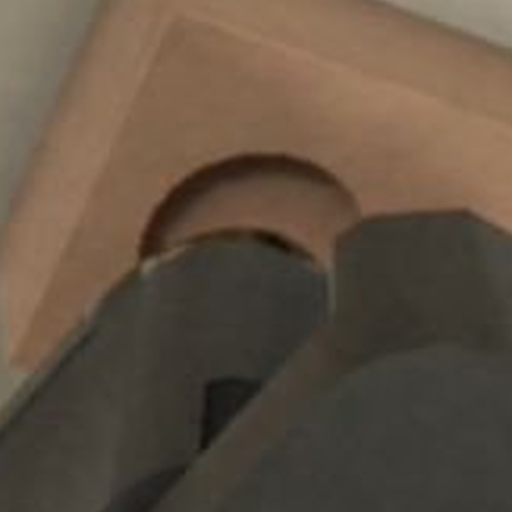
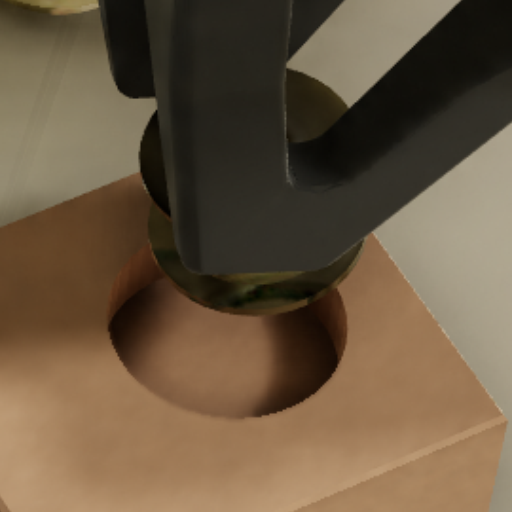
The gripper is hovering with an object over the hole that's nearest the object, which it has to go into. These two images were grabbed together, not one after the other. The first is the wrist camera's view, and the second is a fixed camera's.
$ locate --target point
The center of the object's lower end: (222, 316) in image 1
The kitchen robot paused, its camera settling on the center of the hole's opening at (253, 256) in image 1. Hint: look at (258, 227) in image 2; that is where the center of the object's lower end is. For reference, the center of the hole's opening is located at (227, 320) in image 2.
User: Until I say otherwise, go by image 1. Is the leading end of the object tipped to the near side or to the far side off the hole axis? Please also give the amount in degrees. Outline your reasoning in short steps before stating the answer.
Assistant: If it were straight, the object would be seen about 33° from end-on
It's seen about 42° from end-on
Its back end leans 42 - 33 = 9° to the far side, so its leading end points to the near side
Answer: near side, 9°
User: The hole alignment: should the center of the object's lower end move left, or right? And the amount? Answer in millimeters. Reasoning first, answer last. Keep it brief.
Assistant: Leading end at (222, 316), hole at (253, 256)
Gap along the axis ≈ 9.2 mm
Pushed straight in, it lands at (208, 266)
Its miss has a component of 46.2 px left
Scale that way ≈ 10.39 px/mm
Offset = 46.2 / 10.39 = 4.4 mm
Answer: right, 4.4 mm
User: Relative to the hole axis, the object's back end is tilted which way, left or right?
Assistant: right
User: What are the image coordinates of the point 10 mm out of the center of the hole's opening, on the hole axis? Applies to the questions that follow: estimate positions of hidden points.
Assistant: (271, 310)
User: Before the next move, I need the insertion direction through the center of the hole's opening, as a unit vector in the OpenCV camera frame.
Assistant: [-0.19, -0.48, 0.86]
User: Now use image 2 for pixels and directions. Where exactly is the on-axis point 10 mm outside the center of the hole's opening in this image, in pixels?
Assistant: (237, 255)
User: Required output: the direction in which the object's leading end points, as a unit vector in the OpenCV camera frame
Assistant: [0.08, 0.58, 0.81]
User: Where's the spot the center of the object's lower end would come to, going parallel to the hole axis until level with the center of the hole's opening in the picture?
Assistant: (248, 287)
